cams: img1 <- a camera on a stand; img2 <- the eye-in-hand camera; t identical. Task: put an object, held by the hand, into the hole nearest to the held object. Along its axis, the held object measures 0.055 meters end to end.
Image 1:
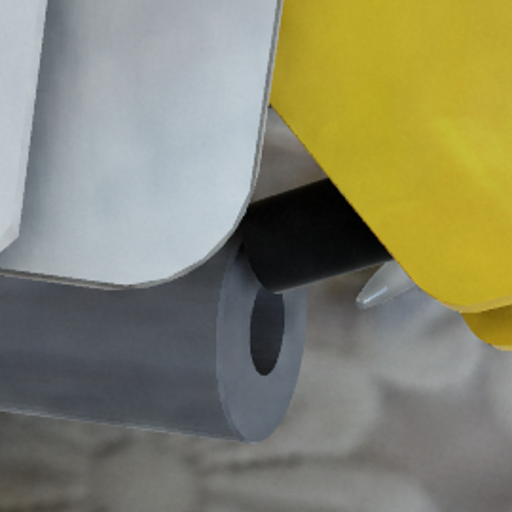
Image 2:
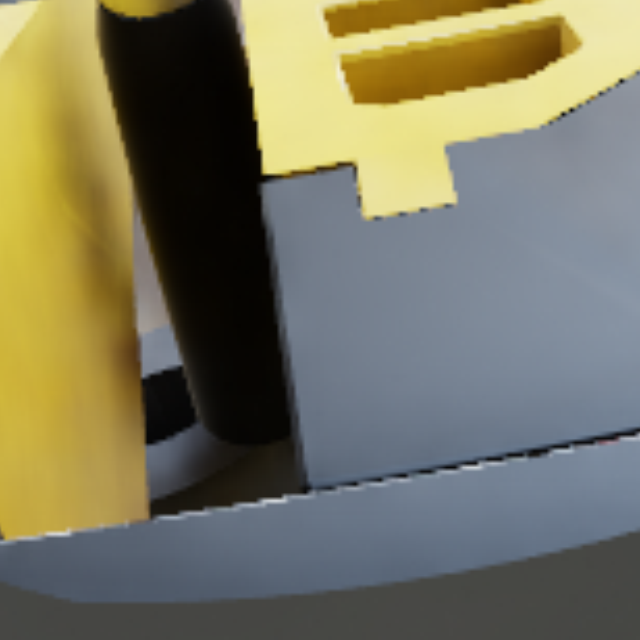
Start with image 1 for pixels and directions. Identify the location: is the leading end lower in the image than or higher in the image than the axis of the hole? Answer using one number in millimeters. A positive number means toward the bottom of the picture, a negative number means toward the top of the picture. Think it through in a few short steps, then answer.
Leading end at (266, 247), hole at (268, 327)
Gap along the axis ≈ 2.2 mm
Pushed straight in, it lands at (248, 247)
Its miss has a component of 78.9 px toward the top of the picture
Scale that way ≈ 8.57 px/mm
Offset = 78.9 / 8.57 = 9.2 mm
Answer: -9.2

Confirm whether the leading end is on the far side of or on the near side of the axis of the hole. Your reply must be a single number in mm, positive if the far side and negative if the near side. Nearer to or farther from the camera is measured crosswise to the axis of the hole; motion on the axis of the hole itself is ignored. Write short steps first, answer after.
Image 1: leading end at (266, 247), hole at (268, 327)
Image 2: leading end at (257, 395), hole at (157, 406)
Let g be the gap along the axis, d the offset away from image 1's camera, and s the offset downward in image 1
s ≈ -9.2 mm
In image 1 it looks -0.9 mm out along the axis: 0.93 g + 0.36 d + 0.01 s = -0.9
In image 2 it looks 7.5 mm across the axis (right is positive): -1.0 d + 0.05 s = 7.5
Solving: g = 2.2 mm, d = -8.0 mm
Answer: -8.0

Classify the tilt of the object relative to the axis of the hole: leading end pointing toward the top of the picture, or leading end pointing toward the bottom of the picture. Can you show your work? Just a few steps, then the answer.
Leading end at (266, 247)
10 mm back along its center line: (347, 222)
If it were straight, that would be at (353, 251)
The difference has a component of 27.8 px toward the top of the picture
At about 9.35 px/mm, that's 27.8 / 9.35 = 3.0 mm
Its tail end leans asin(3.0 / 10) = 17° that way, so its leading end points toward the bottom of the picture
Answer: down

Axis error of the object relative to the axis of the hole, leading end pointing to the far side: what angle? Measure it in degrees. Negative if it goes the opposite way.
+6
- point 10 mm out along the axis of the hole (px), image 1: (348, 333)
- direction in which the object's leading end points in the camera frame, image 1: [-0.81, 0.21, 0.54]
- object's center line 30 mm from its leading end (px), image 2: (181, 99)
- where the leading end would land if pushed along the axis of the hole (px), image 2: (267, 417)
